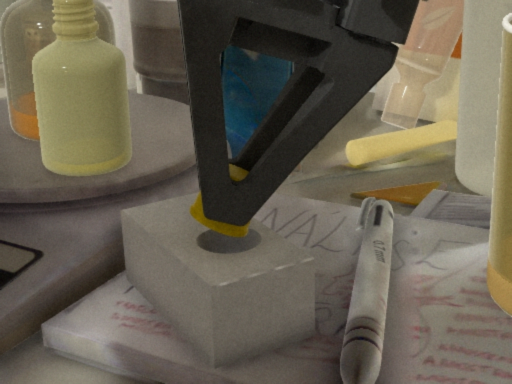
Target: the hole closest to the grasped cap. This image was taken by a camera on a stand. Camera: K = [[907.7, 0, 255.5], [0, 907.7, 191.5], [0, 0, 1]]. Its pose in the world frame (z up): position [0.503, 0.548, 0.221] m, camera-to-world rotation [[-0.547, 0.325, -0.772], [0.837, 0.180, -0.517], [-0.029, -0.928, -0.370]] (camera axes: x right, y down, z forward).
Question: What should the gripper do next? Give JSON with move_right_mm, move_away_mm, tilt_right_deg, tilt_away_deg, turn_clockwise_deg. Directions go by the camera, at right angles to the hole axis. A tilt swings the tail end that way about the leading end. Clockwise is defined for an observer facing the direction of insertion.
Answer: {"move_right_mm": 3.5, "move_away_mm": 0.8, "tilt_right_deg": -25, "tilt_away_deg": -5, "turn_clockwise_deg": 0}
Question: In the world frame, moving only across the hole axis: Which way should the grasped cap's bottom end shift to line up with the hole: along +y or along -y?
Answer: +y
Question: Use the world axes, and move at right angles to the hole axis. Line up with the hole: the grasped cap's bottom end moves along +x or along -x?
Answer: -x
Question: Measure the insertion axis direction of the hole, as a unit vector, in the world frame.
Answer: [0.00, 0.00, -1.00]
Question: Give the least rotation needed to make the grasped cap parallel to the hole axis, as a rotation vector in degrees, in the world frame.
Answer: [18, 18, 0]
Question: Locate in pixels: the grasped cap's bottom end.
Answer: (218, 222)
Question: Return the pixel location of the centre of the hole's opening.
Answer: (229, 239)
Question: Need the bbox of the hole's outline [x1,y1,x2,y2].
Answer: [196, 226, 261, 253]
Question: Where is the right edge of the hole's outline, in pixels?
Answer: (261, 237)
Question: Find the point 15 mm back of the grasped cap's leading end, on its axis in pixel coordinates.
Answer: (234, 183)
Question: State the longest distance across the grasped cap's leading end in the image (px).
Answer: 62 px
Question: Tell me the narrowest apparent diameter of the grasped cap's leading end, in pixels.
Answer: 18 px
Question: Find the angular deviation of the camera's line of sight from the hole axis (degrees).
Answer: 65°
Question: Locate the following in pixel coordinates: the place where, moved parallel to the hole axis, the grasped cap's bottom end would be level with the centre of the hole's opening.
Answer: (219, 240)
